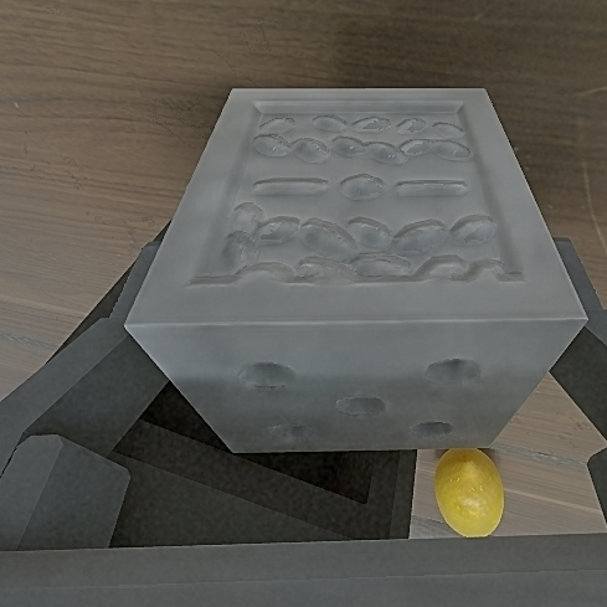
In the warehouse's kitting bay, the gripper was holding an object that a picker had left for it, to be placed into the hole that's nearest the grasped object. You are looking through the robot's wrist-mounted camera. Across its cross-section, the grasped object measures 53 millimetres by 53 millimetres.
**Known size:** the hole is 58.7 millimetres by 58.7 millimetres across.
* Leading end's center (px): [361, 329]
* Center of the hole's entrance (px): [292, 337]
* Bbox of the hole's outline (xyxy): [112, 219, 402, 505]
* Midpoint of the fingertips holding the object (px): [360, 251]
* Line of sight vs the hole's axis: 28°
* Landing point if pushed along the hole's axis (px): [340, 354]
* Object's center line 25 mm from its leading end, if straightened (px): [407, 278]
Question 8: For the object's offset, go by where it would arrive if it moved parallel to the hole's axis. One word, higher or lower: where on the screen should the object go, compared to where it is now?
higher
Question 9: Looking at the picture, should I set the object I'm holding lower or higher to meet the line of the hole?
higher
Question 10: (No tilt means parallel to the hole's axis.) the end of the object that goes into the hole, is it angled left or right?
right
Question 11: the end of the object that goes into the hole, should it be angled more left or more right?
left
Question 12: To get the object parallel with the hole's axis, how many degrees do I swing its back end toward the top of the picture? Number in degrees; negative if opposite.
0
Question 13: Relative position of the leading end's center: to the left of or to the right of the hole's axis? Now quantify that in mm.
Right, 13.9 mm
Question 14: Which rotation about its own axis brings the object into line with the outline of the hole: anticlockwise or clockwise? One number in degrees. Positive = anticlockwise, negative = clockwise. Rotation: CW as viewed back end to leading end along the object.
-14
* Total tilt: 23°
